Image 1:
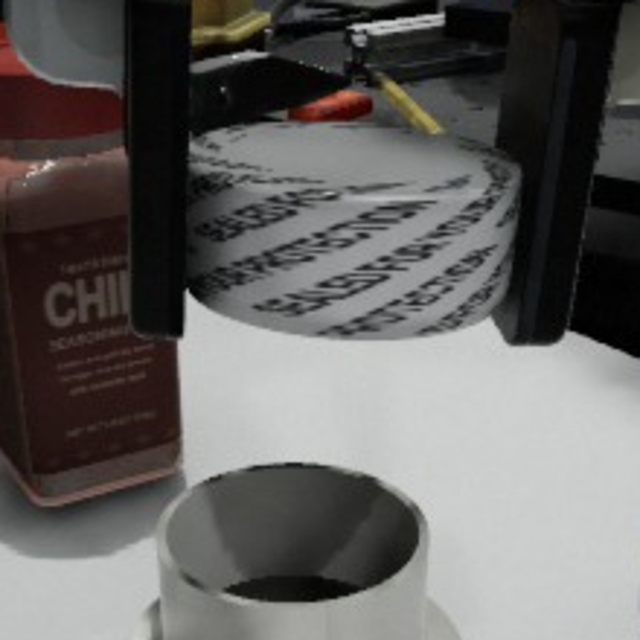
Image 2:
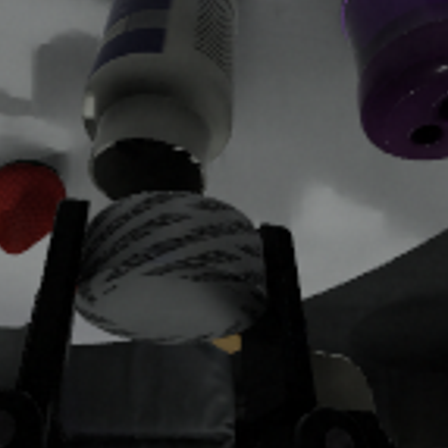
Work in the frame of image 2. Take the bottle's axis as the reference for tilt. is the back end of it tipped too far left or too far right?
right
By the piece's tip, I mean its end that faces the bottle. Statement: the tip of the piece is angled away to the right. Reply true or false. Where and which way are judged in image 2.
false
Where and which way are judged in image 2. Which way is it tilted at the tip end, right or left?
left
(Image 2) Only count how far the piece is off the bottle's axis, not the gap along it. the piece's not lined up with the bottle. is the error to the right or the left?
to the right
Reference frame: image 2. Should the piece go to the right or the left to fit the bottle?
It should go to the left.
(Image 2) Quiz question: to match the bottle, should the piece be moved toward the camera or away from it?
Away from it
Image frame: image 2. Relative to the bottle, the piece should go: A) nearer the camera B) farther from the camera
B
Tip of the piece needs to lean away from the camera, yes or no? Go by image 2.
No
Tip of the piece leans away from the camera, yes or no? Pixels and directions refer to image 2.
Yes
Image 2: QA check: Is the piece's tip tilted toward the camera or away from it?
The tip is tilted 3° away from the camera.
